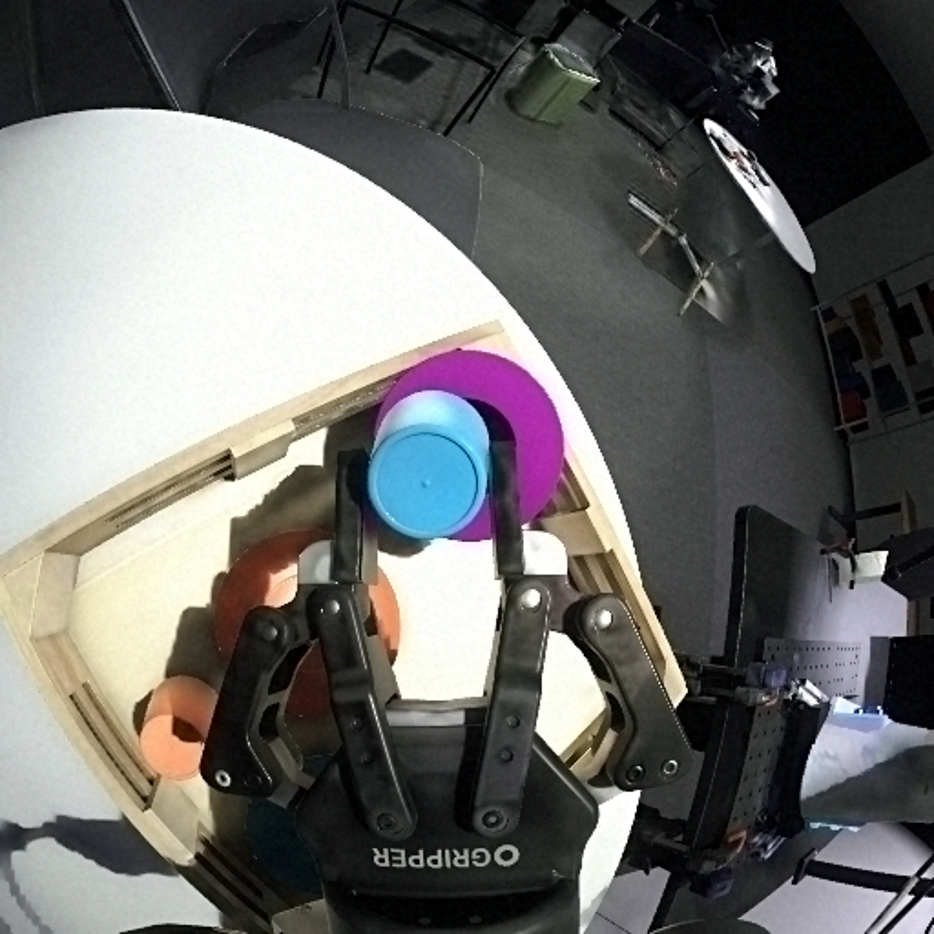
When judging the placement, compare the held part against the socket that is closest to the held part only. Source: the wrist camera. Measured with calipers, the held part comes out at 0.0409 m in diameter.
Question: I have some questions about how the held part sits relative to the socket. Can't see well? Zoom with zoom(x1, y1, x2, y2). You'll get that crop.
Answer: zoom(320, 300, 560, 540)
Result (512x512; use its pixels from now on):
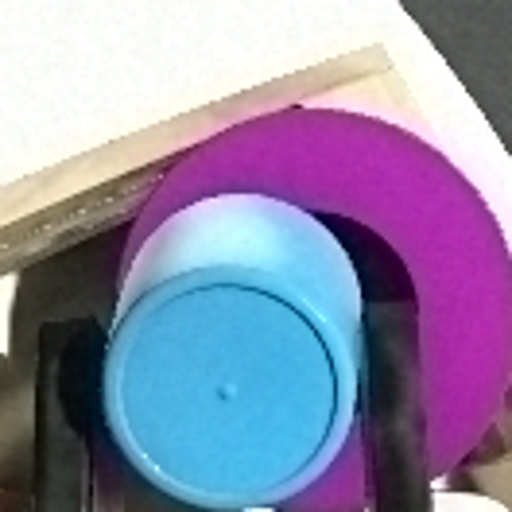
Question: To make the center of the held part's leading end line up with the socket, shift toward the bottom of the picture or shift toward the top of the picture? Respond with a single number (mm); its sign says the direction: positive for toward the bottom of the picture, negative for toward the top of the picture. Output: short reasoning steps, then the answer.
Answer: Leading end at (241, 314), socket at (312, 317)
Gap along the axis ≈ 33.6 mm
Pushed straight in, it lands at (273, 294)
Its miss has a component of 22.7 px toward the top of the picture
Scale that way ≈ 4.88 px/mm
Offset = 22.7 / 4.88 = 4.7 mm
=> 4.7
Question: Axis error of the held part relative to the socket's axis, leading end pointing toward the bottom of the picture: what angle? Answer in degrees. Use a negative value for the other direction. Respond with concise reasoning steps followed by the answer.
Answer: Leading end at (241, 314)
50 mm back along its center line: (227, 386)
If it were straight, that would be at (161, 364)
The difference has a component of 21.3 px toward the bottom of the picture
At about 8.18 px/mm, that's 21.3 / 8.18 = 2.6 mm
Its rear end leans asin(2.6 / 50) = 3° that way, so its leading end points toward the top of the picture
=> -3
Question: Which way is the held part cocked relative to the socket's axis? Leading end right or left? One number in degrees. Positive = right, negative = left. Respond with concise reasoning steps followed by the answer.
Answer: Leading end at (241, 314)
50 mm back along its center line: (227, 386)
If it were straight, that would be at (161, 364)
The difference has a component of 64.0 px right
At about 8.06 px/mm, that's 64.0 / 8.06 = 7.9 mm
Its rear end leans asin(7.9 / 50) = 9° that way, so its leading end points left
=> -9
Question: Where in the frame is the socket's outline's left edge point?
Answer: (208, 316)
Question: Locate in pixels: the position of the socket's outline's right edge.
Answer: (419, 319)
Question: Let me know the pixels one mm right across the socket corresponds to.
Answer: 4.9
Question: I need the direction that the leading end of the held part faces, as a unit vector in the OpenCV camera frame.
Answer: [-0.04, -0.22, 0.98]
